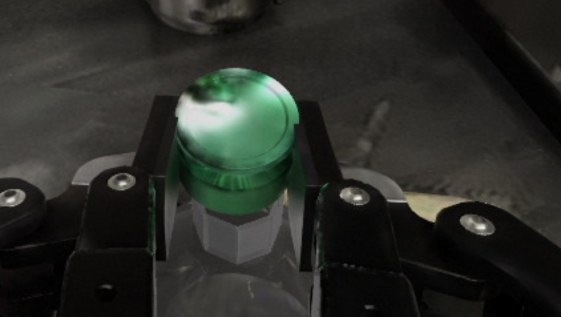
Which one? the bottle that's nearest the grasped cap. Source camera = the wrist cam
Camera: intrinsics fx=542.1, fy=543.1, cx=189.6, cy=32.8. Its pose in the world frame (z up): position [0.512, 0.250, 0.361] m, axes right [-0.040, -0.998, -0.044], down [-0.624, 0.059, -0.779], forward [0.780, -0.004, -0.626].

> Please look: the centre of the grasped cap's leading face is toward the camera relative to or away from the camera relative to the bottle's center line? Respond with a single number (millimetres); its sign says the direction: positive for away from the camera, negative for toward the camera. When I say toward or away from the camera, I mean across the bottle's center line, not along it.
2.0
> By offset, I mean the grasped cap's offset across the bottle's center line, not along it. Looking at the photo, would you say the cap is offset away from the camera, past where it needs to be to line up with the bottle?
Yes
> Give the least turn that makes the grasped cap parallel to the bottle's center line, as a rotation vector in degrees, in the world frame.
[0, 6, 0]
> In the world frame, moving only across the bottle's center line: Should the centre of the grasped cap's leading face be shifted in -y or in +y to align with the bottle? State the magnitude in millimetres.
-y, 0.8 mm
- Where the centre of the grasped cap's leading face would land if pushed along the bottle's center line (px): [233, 182]
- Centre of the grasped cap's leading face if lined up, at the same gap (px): [237, 166]
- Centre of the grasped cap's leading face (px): [234, 160]
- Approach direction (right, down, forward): [0.04, 0.78, 0.63]
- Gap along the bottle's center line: 9.6 mm
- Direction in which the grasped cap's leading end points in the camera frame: [0.04, 0.71, 0.71]
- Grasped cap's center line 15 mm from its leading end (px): [235, 126]
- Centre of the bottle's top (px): [237, 188]
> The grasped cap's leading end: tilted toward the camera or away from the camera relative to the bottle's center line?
Away
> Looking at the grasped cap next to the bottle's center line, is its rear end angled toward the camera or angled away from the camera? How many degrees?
Toward, 6°
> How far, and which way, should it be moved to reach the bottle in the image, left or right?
1.0 mm right
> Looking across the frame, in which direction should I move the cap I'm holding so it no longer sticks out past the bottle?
To the right.
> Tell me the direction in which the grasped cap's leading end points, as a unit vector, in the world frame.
[0.11, 0.00, -0.99]
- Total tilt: 6°
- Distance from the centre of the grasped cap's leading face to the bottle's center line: 2.2 mm
